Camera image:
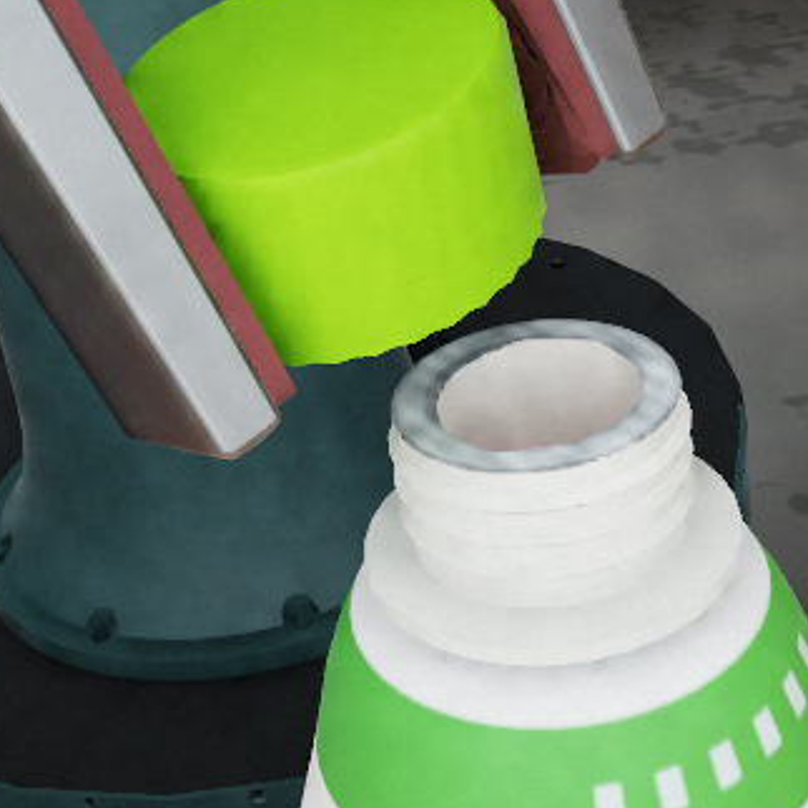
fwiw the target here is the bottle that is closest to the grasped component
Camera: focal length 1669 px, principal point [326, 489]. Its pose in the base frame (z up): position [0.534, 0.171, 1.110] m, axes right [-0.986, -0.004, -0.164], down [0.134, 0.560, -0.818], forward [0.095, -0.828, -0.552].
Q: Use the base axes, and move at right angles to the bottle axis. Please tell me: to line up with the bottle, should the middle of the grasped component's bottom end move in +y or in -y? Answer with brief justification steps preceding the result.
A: Move right ≈ 13.3 mm, along [-1.00, -0.01, 0.00]
Move away from the camera ≈ 2.2 mm, along [0.01, -1.00, 0.00]
y: 13.3 × -0.01 + 2.2 × -1.0 = -2.3 mm
Answer: -y
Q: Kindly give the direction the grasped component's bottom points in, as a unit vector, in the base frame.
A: [-0.08, -0.15, -0.99]
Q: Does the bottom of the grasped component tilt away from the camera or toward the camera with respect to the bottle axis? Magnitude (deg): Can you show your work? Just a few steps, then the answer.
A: If it were straight, the grasped component would be seen about 65° from end-on
It's seen about 57° from end-on
Its top leans 65 - 57 = 8° toward the camera, so its bottom points away from the camera
Answer: Away, 8°
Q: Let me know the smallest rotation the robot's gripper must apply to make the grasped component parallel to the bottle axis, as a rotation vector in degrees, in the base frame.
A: [9, -5, 0]
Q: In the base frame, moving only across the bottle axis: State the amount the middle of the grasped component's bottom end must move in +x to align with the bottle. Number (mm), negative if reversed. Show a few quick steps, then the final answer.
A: Move right ≈ 13.3 mm, along [-1.00, -0.01, 0.00]
Move away from the camera ≈ 2.2 mm, along [0.01, -1.00, 0.00]
x: 13.3 × -1.0 + 2.2 × 0.01 = -13.3 mm
Answer: -13.3
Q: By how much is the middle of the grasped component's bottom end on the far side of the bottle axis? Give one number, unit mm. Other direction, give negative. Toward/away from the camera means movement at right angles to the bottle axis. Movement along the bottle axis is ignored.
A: -2.2
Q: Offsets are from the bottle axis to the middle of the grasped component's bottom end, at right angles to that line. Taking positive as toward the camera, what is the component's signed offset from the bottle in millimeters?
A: +2.2 mm
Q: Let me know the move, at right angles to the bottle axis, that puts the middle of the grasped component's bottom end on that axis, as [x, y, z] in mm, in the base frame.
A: [-13.3, -2.4, 0.0]
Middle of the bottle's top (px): [533, 390]
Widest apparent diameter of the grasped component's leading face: 391 px
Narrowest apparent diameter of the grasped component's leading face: 218 px
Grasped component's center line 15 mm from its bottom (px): [304, 75]
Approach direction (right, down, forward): [0.16, 0.82, 0.55]
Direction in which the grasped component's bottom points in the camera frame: [0.24, 0.71, 0.66]
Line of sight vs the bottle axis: 59°
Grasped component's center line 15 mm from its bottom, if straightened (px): [320, 60]
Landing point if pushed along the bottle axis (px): [383, 426]
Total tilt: 10°
